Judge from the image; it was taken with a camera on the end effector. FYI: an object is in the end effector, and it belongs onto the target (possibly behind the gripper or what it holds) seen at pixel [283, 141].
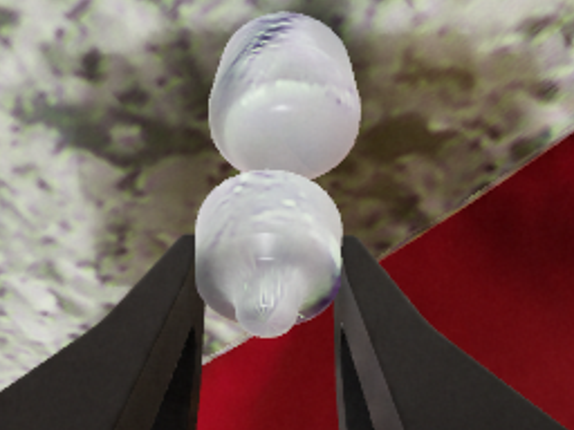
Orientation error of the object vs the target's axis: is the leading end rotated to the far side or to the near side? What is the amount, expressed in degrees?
Near side, 2 deg

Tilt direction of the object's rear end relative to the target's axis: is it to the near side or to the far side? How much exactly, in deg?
Far side, 2 deg

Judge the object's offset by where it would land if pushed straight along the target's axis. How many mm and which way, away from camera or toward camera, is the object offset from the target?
1.9 mm away from the camera.

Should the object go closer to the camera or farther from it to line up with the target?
Closer

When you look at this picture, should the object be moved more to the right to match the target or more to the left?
right

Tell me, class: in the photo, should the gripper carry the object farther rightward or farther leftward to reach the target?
It should carry it farther rightward.

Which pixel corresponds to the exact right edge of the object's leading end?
(341, 225)

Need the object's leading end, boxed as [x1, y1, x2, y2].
[197, 167, 340, 274]

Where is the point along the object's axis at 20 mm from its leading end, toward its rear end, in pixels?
(266, 317)

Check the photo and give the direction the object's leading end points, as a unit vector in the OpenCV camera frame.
[0.01, -0.48, 0.88]

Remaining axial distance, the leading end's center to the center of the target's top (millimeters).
21.9 mm

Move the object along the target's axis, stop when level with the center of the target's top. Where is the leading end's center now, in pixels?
(272, 150)

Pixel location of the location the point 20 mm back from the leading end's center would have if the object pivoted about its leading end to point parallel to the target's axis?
(265, 313)
